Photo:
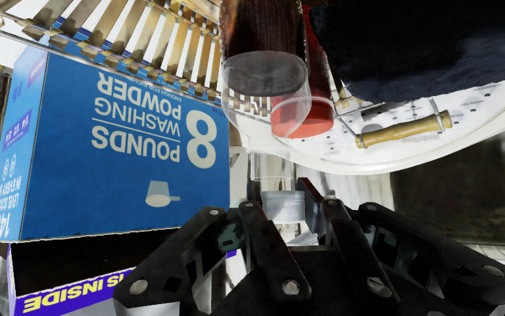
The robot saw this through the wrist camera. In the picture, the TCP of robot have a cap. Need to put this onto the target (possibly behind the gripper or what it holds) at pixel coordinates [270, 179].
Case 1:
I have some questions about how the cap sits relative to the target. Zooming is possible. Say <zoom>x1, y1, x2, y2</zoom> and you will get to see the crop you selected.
<zoom>230, 160, 340, 270</zoom>
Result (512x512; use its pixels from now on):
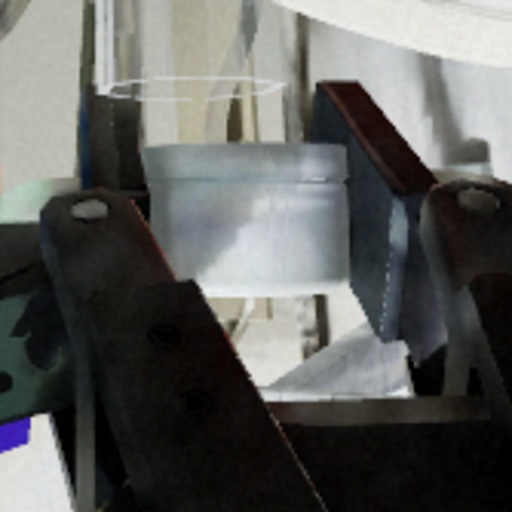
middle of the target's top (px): (188, 89)
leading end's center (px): (235, 148)
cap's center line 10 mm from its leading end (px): (237, 220)
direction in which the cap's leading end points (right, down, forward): [-0.01, -0.98, 0.20]
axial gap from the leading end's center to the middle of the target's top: 8 mm
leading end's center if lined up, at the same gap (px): (190, 145)
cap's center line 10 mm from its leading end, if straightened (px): (238, 220)
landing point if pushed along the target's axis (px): (233, 94)

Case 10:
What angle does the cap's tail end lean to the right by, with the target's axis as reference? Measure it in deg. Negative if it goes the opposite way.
-1

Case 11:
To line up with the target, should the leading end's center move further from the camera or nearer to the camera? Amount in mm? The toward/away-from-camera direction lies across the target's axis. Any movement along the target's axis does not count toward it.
Hard to tell from this view: probably between 11 mm nearer and 4 mm further. A closer look or another angle would help.

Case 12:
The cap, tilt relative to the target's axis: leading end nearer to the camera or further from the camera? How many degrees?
1° nearer
